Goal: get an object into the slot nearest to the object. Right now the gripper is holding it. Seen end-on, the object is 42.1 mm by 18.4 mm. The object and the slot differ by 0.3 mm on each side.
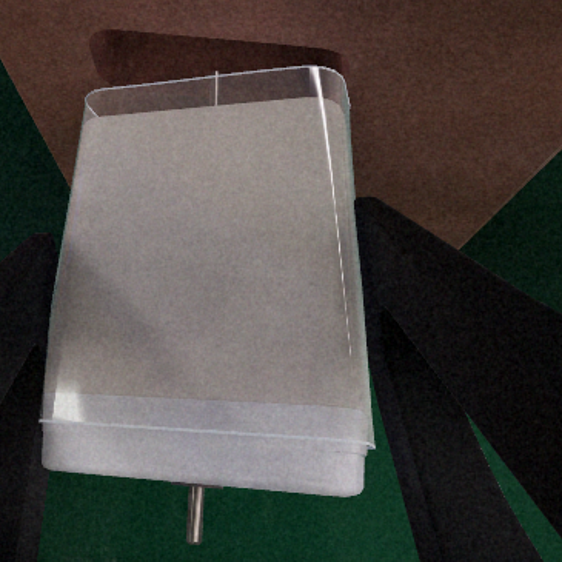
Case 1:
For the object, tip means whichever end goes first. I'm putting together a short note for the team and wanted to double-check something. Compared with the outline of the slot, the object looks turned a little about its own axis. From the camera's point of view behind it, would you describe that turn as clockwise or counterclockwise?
Counterclockwise
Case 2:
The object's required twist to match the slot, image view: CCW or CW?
CW
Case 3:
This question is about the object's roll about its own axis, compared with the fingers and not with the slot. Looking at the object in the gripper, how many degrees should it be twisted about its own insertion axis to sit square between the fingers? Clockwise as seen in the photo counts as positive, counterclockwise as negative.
16°
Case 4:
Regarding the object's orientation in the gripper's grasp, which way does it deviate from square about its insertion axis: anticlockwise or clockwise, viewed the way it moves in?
Anticlockwise
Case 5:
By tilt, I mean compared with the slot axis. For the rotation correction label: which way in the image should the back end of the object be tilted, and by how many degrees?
Left, 4°
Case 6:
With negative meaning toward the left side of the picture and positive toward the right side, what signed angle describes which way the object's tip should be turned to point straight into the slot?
+4°
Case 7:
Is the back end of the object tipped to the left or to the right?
right
